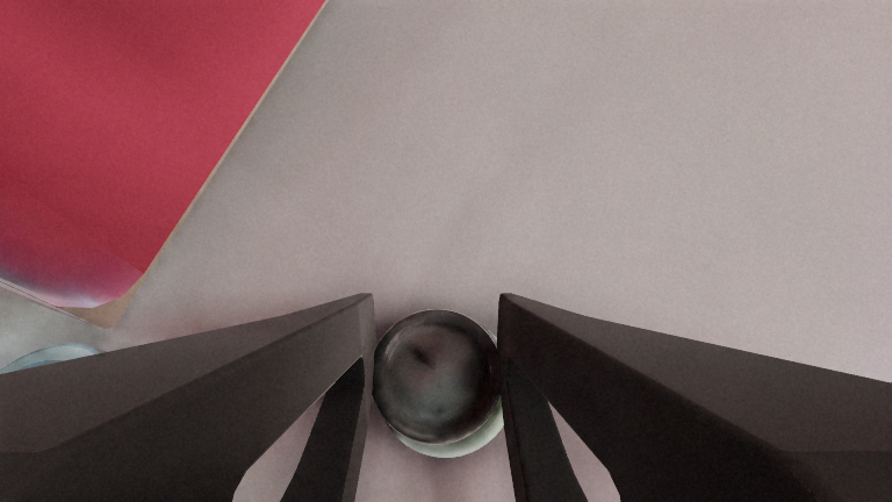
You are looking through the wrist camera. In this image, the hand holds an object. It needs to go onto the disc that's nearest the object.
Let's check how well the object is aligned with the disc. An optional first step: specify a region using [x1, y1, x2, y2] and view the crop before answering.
[290, 210, 580, 500]
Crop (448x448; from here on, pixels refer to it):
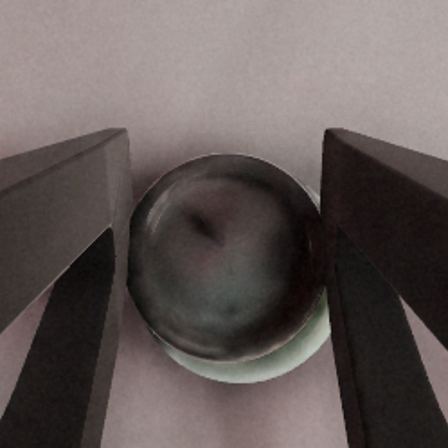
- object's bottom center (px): (226, 254)
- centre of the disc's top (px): (240, 263)
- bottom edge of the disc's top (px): (240, 381)
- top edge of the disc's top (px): (240, 159)
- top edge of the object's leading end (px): (227, 158)
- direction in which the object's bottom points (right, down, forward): [0.00, 0.47, 0.88]
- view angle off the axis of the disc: 10°
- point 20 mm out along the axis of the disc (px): (242, 230)
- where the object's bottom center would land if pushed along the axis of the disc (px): (226, 259)
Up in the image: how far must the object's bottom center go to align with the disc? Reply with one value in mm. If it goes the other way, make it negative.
-0.5
